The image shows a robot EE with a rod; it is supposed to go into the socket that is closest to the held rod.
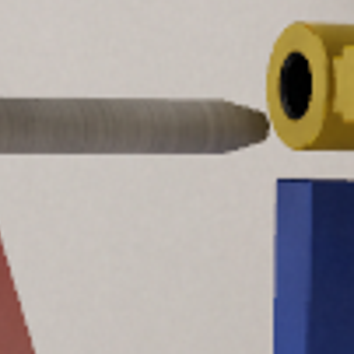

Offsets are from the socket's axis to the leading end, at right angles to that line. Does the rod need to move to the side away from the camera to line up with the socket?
No

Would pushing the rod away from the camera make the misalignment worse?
Yes

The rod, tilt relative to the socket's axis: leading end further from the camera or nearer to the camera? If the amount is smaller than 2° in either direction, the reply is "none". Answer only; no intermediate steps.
further

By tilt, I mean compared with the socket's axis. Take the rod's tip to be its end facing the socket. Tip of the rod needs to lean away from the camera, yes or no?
No
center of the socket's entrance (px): x=295, y=85
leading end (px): x=260, y=126
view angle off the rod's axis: 56°
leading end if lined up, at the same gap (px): x=272, y=85
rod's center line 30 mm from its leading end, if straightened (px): x=3, y=122
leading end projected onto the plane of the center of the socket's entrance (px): x=283, y=127
